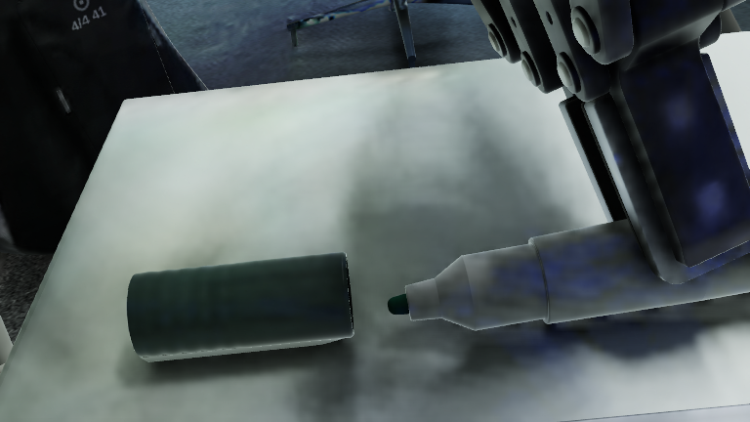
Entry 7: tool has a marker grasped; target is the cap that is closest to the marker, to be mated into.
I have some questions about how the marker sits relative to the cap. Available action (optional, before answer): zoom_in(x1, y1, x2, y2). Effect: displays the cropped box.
zoom_in(300, 202, 520, 422)
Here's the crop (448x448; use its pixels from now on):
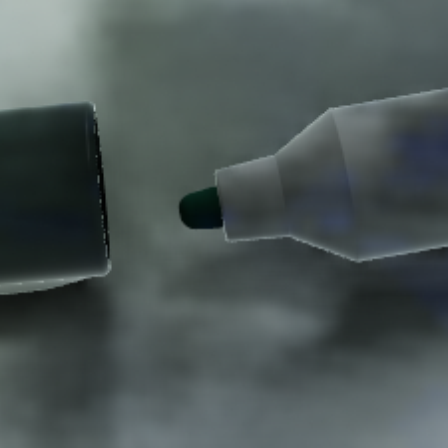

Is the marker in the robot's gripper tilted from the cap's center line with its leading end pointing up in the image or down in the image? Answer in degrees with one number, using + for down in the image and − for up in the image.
4

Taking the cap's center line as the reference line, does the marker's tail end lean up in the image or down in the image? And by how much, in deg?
up, 4 degrees

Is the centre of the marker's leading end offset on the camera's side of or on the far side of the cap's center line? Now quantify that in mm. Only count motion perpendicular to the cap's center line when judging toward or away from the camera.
Can't tell exactly from this view: somewhere between 7.0 mm to the camera's side and 16.0 mm to the far side. I'd look again from closer, or from another side.

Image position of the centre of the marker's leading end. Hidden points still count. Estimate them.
[179, 213]

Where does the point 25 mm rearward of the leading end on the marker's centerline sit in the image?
[433, 169]

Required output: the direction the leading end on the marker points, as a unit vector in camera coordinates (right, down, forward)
[-0.99, 0.17, 0.01]

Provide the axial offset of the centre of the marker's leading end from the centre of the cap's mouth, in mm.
7.3 mm

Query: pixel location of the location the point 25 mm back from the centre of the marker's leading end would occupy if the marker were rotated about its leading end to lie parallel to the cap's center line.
[435, 187]

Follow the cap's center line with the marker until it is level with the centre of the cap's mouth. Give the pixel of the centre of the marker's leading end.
[104, 220]
